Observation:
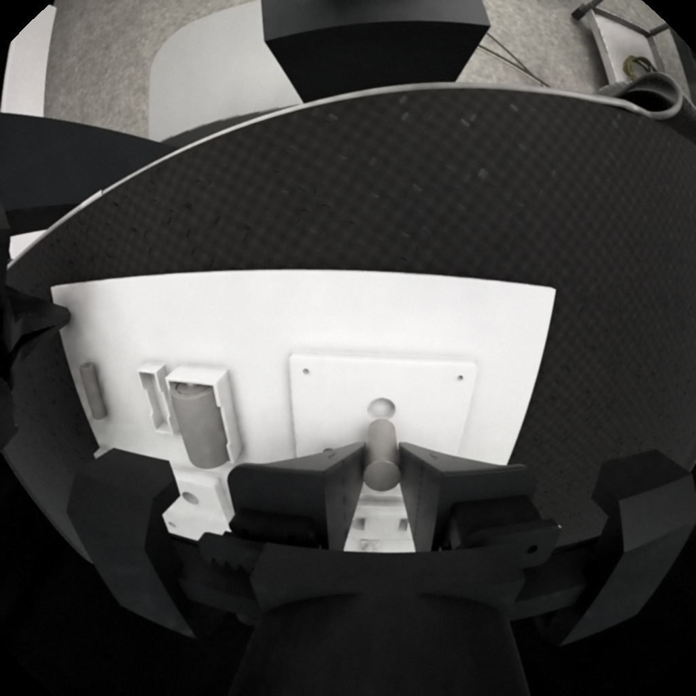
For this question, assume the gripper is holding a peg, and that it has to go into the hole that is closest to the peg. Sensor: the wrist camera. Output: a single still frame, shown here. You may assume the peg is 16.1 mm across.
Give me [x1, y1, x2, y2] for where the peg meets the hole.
[290, 370, 460, 540]
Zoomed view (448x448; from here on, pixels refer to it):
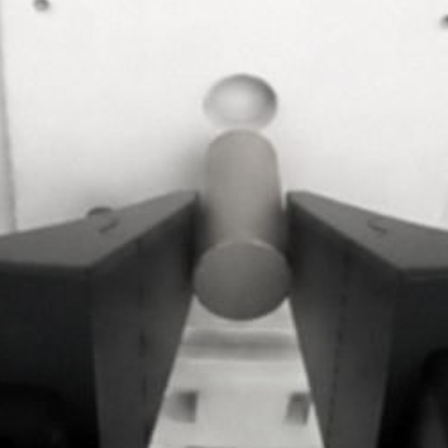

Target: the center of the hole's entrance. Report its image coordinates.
(240, 106)

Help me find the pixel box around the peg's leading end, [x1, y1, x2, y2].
[203, 128, 277, 195]

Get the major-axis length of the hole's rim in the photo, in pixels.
74 px

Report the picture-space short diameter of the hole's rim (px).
61 px

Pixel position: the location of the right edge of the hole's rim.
(277, 104)

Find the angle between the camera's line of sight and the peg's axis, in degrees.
24°

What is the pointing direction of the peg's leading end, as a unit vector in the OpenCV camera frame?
[0.09, -0.15, 0.98]

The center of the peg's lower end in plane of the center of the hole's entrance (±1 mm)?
no

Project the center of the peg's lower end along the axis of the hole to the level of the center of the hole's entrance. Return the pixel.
(239, 118)

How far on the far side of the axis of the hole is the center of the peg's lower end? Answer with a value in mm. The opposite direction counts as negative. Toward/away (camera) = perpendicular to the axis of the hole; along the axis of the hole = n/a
3.3

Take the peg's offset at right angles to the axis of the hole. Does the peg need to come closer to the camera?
Yes.

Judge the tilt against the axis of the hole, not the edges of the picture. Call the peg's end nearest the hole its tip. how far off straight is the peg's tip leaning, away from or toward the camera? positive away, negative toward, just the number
+14°
